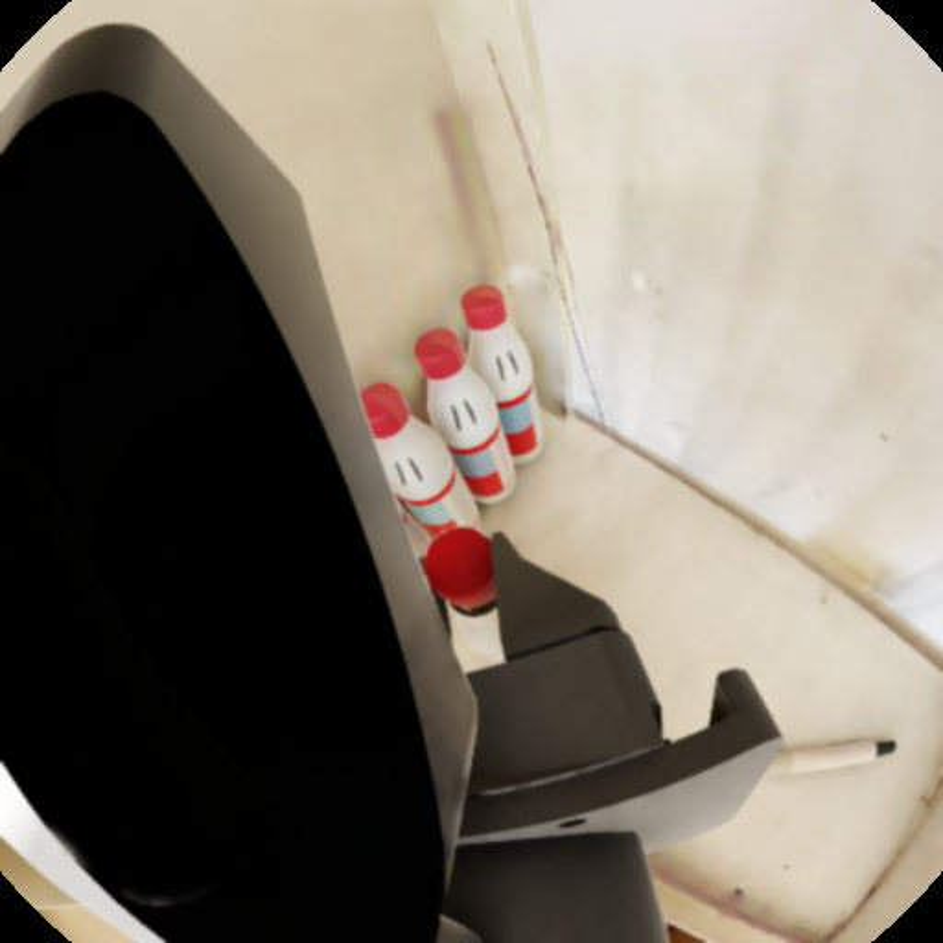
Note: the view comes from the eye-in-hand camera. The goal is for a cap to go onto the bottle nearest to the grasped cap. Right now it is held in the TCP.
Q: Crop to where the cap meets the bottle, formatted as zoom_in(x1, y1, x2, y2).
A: zoom_in(380, 470, 570, 660)
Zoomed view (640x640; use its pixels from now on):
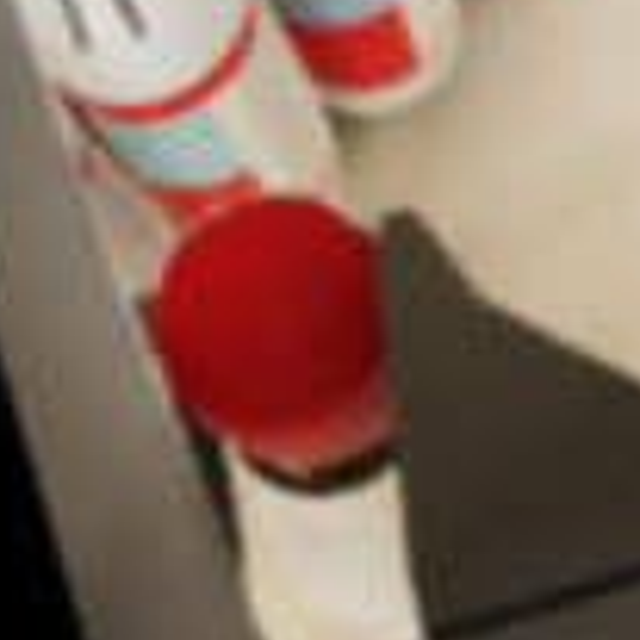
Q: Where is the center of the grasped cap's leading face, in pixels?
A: [307, 346]
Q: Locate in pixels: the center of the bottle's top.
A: [322, 396]
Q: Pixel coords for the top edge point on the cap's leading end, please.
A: [306, 231]
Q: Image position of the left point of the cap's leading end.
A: [190, 355]
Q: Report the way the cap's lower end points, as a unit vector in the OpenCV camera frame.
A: [0.28, 0.47, 0.84]
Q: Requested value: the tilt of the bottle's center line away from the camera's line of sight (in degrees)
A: 19
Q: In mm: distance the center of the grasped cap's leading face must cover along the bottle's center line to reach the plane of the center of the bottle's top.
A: 3 mm
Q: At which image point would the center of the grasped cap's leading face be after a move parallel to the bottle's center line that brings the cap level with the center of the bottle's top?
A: [313, 354]
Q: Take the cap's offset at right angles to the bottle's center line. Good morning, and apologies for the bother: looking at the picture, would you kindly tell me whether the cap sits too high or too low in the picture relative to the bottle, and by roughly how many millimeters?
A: Too high, by 5 mm
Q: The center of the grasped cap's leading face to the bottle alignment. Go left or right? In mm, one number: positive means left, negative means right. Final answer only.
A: -1
